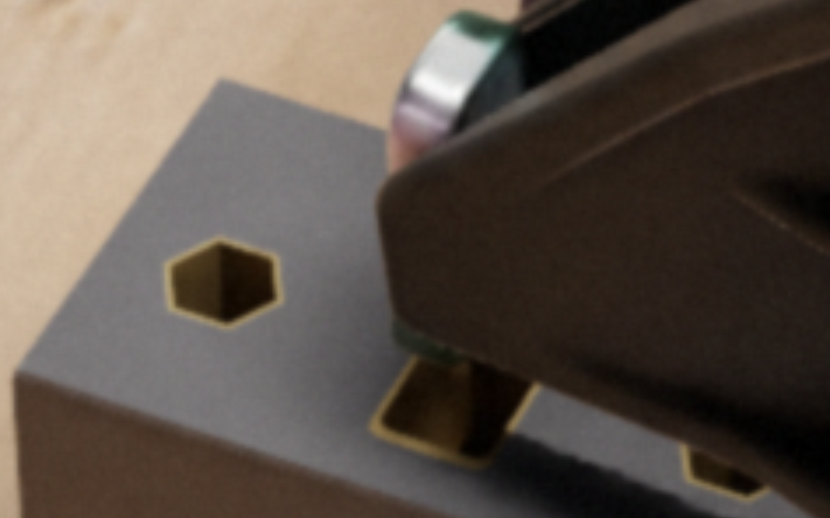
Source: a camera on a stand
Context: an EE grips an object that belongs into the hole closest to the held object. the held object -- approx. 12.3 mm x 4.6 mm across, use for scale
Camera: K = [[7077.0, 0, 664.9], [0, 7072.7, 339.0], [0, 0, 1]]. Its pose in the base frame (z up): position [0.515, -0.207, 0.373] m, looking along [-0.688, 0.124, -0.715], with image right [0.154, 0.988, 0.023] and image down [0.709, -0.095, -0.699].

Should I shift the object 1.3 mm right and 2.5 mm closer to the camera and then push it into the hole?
No. Roll the object 2 deg counterclockwise, as seen from its upper end. Then make that move, and slide it straight in.

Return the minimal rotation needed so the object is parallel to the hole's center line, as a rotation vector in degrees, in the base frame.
[-1, 0, 0]

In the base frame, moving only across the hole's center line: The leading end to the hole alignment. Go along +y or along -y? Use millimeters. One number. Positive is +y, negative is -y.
1.0

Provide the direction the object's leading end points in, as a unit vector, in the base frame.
[-0.01, 0.01, -1.00]
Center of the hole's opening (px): (479, 367)
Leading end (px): (459, 324)
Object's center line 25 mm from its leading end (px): (457, 57)
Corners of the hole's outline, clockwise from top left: (473, 273), (581, 309), (485, 462), (375, 425)
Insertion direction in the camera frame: [-0.02, 0.70, 0.72]
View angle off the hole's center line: 44 deg
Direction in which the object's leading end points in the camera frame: [-0.01, 0.69, 0.72]
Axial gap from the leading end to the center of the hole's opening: 1.5 mm
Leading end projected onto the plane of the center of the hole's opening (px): (459, 340)
